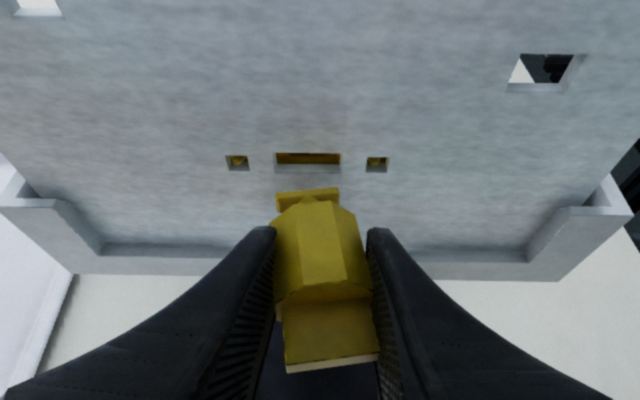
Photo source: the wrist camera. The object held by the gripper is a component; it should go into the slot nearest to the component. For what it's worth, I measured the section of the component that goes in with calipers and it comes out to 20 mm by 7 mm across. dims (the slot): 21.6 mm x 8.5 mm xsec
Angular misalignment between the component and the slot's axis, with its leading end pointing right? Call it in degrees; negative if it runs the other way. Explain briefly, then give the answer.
Leading end at [306, 194]
50 mm back along its center line: [331, 352]
If it were straight, that would be at [298, 355]
The difference has a component of 32.9 px right
At about 4.2 px/mm, that's 32.9 / 4.2 = 7.8 mm
Its back end leans asin(7.8 / 50) = 9° that way, so its leading end points left
Answer: -9
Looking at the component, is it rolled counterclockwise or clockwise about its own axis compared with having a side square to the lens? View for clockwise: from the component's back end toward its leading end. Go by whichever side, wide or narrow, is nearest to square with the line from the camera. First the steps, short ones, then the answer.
Across its leading end, its midline runs from [275, 197] to [337, 191]
Square to the camera, that would run from [275, 199] to [337, 190]
So it's rolled about 5° clockwise
Answer: clockwise
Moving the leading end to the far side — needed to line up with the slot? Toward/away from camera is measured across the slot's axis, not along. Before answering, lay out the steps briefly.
Leading end at [306, 194], slot at [307, 164]
Gap along the axis ≈ 9.9 mm
Pushed straight in, it lands at [307, 172]
Its miss has a component of 8.0 px to the far side
Scale that way ≈ 2.08 px/mm
Offset = 8.0 / 2.08 = 3.8 mm
Answer: no
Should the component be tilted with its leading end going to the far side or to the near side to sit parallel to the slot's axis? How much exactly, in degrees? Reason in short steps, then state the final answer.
If it were straight, the component would be seen about 50° from end-on
It's seen about 49° from end-on
Its back end leans 50 - 49 = 1° to the near side, so its leading end points to the far side
Answer: near side, 1 deg
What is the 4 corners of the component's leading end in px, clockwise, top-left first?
[274, 190], [338, 184], [336, 199], [276, 204]
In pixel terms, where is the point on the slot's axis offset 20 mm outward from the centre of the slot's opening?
[304, 212]
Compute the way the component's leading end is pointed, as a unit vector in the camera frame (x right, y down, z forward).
[-0.14, -0.75, 0.64]
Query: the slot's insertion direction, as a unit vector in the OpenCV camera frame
[0.02, -0.78, 0.63]
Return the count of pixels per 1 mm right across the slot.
3.0
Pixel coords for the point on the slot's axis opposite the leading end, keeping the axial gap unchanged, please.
[306, 187]
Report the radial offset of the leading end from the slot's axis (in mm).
3.9 mm
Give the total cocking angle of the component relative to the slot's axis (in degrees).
9 deg
